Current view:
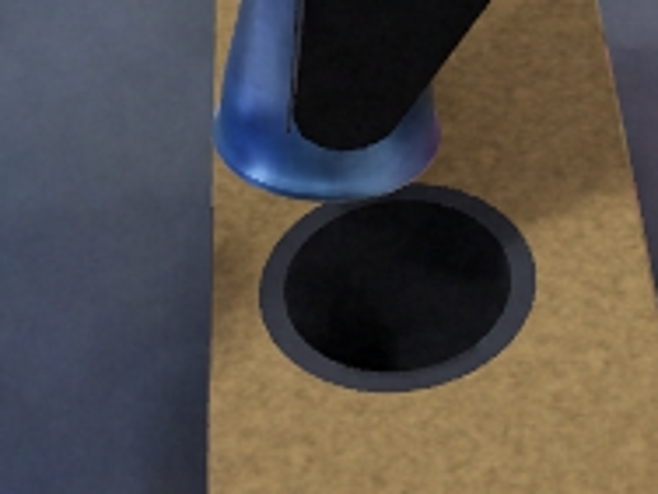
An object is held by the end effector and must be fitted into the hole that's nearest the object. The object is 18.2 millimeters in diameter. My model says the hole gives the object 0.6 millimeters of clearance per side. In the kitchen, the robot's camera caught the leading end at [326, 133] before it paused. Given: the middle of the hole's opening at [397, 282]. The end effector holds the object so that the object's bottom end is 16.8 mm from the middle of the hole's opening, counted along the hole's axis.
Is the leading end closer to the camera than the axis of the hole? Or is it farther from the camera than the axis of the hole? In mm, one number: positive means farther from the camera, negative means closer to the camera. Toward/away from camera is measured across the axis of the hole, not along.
1.9
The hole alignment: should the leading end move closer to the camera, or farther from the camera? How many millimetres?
Closer, 1.9 mm
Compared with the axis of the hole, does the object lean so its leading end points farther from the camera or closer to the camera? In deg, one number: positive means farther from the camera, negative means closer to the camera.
-7.5
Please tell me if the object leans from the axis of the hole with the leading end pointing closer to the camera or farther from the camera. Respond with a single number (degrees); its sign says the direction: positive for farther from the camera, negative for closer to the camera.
-7.5
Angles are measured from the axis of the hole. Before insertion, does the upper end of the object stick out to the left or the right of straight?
right
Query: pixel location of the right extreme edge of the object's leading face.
[439, 130]
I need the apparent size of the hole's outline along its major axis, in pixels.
228 px
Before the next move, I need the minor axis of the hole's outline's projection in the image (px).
170 px
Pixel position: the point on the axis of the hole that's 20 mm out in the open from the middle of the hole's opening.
[375, 113]
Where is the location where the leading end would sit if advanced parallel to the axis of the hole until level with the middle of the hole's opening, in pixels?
[347, 273]
